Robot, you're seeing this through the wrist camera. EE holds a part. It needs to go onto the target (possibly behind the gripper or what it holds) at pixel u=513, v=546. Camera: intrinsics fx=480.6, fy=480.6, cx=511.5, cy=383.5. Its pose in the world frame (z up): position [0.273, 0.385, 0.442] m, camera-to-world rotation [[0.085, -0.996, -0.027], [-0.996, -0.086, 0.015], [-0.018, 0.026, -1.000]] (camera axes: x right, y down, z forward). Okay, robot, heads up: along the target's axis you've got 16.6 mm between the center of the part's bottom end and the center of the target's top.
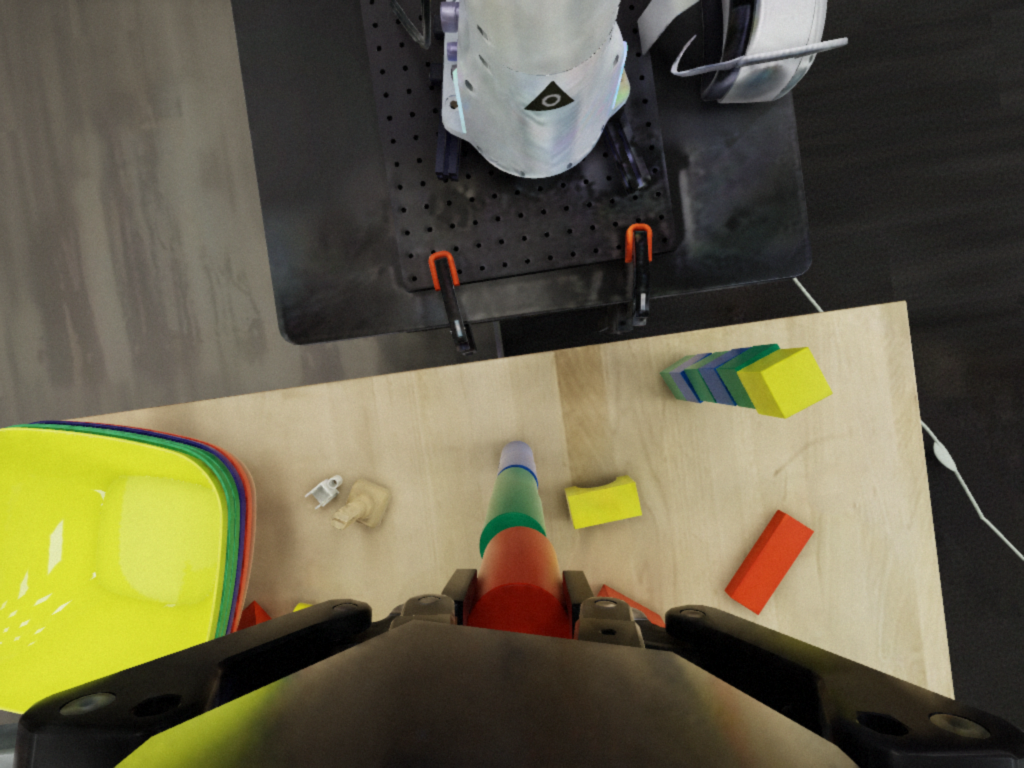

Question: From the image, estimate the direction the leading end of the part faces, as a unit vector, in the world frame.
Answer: [-0.06, -0.01, -1.00]
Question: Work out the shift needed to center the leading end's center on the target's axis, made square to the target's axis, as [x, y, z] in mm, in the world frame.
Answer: [0.3, 2.8, 0.0]
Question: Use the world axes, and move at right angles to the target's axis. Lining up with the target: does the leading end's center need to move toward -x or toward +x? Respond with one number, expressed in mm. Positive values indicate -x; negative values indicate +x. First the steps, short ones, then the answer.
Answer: Move to the right ≈ -2.8 mm, along [0.06, -1.00, 0.00]
Move further from the camera ≈ -0.5 mm, along [-1.00, -0.06, 0.00]
x: -2.8 × 0.06 + -0.5 × -1.0 = 0.3 mm
Final answer: -0.3
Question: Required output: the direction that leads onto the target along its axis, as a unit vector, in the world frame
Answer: [0.00, 0.00, -1.00]
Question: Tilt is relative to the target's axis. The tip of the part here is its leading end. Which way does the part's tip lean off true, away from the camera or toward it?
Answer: Away
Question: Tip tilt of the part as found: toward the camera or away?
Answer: As found, the tip is tilted 4° away from the camera.
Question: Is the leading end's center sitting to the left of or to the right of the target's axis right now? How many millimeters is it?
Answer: right, 2.8 mm
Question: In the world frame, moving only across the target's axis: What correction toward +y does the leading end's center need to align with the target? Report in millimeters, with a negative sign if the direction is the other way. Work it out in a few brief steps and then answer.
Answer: Move to the right ≈ -2.8 mm, along [0.06, -1.00, 0.00]
Move further from the camera ≈ -0.5 mm, along [-1.00, -0.06, 0.00]
y: -2.8 × -1.0 + -0.5 × -0.06 = 2.8 mm
Final answer: 2.8
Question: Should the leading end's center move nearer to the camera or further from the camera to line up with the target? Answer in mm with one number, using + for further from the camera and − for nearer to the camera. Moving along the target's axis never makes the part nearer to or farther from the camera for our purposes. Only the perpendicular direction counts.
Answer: -0.5
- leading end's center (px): (519, 563)
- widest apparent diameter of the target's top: 69 px
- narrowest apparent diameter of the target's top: 67 px
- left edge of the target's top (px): (478, 545)
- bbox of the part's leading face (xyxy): [482, 525, 557, 601]
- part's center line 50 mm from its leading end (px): (518, 622)
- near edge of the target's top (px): (514, 512)
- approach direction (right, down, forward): [0.02, -0.03, 1.00]
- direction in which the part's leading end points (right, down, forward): [0.02, 0.04, 1.00]
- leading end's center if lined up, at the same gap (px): (512, 562)
